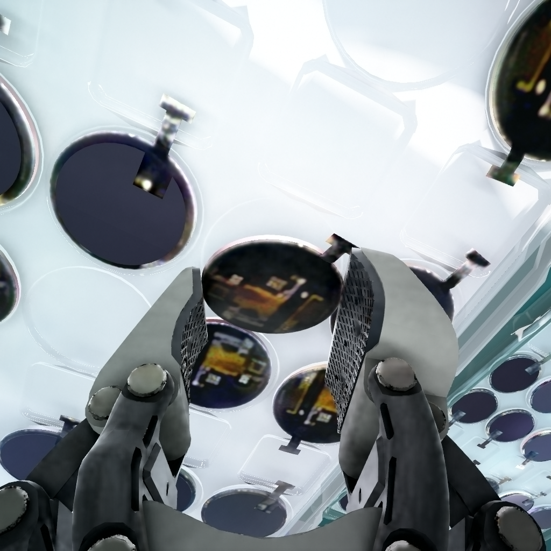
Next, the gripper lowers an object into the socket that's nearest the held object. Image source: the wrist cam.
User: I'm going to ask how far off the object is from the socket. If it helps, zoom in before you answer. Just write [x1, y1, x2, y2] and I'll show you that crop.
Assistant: [170, 150, 430, 410]
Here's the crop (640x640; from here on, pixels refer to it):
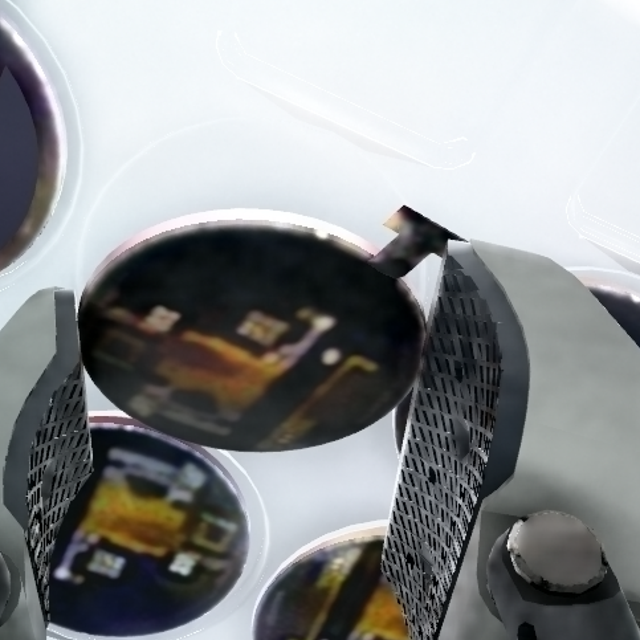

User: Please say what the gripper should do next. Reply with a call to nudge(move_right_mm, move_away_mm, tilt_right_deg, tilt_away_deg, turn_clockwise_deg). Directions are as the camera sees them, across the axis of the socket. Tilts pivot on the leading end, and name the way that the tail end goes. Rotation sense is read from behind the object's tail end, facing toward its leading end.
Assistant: nudge(0.0, -3.0, 1, -18, 0)
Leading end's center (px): (251, 335)
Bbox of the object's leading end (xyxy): [78, 205, 425, 435]
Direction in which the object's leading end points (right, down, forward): [0.04, -0.73, 0.68]
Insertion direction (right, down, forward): [0.01, -0.49, 0.87]
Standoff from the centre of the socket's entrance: 0.0091 m
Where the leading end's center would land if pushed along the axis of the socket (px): (252, 302)
